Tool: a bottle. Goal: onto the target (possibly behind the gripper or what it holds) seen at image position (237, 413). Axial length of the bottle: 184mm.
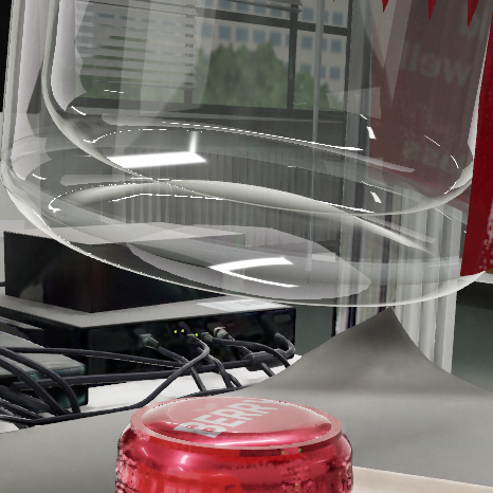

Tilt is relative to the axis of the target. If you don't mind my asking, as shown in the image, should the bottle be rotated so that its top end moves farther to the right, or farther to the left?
Its top end should move 6° farther to the left.
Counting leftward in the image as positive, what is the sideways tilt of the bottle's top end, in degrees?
-6°
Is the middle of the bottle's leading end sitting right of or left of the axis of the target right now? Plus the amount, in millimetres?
right, 0.9 mm
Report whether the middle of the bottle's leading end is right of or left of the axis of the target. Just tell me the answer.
right
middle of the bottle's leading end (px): x=250, y=237
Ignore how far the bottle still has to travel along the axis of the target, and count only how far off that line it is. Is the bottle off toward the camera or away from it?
toward
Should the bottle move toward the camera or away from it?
away
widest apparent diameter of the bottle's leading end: 467 px
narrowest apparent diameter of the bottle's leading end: 120 px
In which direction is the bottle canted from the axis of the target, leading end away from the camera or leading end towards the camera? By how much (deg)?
away, 9°
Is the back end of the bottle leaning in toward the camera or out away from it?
toward
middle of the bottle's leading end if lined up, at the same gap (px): x=242, y=232
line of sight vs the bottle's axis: 76°
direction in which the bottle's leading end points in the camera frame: [-0.17, 0.89, 0.42]
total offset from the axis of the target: 5.0 mm
